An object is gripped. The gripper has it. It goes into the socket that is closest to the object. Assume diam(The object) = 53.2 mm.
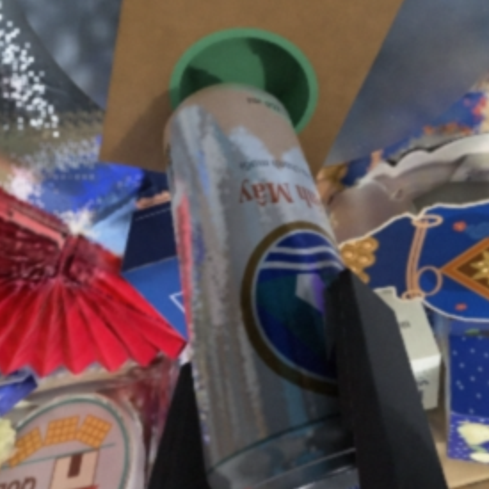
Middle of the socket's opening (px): [245, 97]
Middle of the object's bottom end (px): [225, 123]
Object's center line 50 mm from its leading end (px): [249, 219]
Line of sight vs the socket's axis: 32 deg
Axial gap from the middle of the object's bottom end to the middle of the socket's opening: 5.7 mm
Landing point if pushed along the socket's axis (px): [225, 116]

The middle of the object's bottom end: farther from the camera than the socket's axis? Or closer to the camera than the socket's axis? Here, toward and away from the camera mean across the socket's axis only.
Farther

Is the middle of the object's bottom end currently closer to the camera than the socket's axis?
No

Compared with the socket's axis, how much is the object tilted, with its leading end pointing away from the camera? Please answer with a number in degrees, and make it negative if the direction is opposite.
-10

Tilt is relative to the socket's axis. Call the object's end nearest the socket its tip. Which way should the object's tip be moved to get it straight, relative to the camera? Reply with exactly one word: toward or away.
away

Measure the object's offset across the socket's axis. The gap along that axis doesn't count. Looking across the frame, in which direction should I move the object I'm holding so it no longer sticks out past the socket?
To the right.

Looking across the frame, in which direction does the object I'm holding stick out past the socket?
To the left.

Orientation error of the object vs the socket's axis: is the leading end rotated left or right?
Left

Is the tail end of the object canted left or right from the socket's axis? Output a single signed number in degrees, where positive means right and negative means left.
+10
